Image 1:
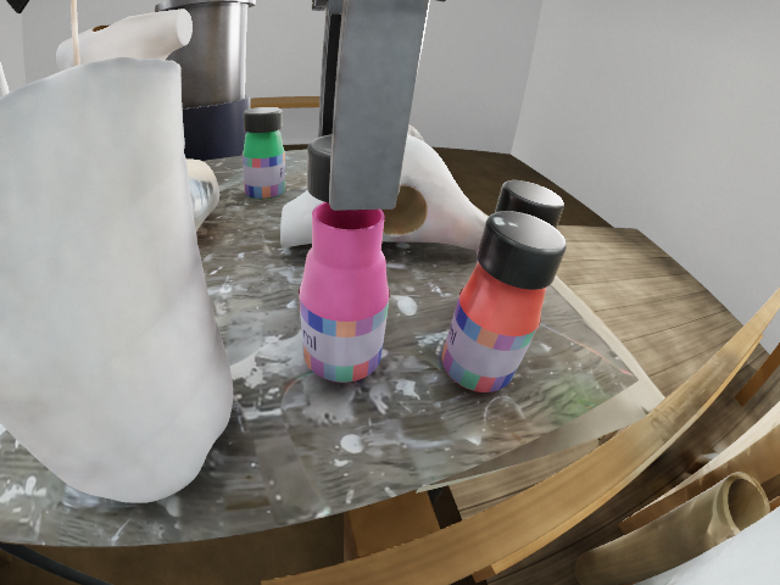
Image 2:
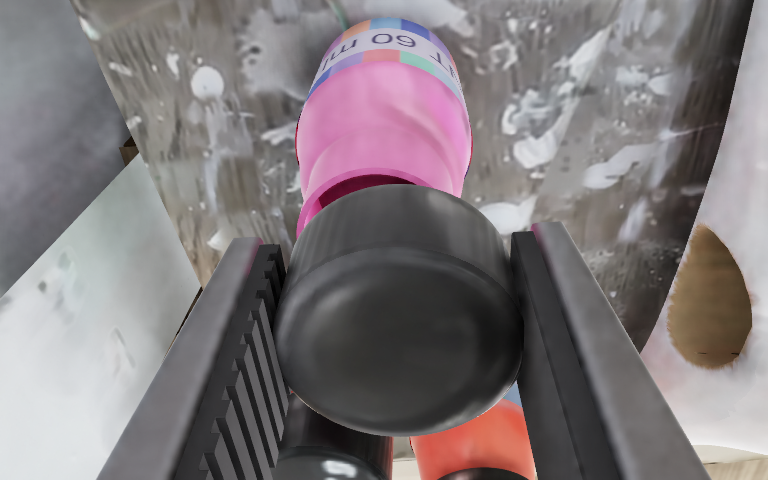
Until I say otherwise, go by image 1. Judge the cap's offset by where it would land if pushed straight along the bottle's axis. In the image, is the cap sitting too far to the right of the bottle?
Yes

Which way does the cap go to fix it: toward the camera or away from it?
Toward the camera, 4.2 mm.
